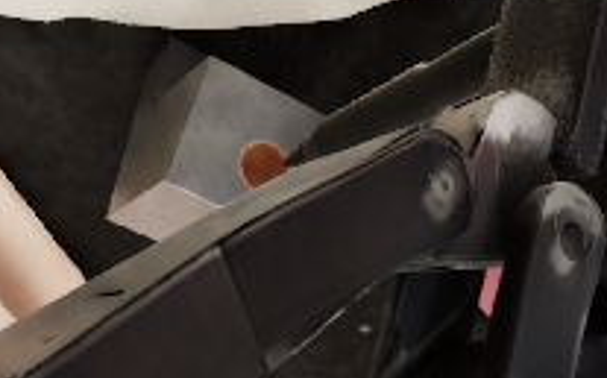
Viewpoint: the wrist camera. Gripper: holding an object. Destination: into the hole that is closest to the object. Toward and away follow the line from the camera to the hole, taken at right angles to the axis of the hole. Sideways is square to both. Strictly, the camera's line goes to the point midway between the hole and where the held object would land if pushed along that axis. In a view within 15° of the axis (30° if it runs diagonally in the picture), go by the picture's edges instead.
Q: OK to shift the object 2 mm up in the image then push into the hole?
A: No. Swing the object's rear end 7° closer to the camera, pivoting on its leading end. Then make that move, and push it straight in.

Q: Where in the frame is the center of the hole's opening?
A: x=264, y=167

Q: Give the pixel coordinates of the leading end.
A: x=286, y=164

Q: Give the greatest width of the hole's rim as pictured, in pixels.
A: 51 px

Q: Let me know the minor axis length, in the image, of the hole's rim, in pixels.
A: 44 px

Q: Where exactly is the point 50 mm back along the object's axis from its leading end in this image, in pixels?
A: x=435, y=88

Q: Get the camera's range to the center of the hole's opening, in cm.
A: 22.3 cm

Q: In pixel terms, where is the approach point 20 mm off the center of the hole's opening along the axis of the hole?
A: x=306, y=143

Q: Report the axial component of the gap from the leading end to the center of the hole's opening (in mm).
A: 8 mm

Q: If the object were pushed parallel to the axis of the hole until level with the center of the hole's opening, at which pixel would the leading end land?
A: x=269, y=173

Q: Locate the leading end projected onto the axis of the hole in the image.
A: x=281, y=157

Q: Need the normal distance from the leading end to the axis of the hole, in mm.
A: 2 mm
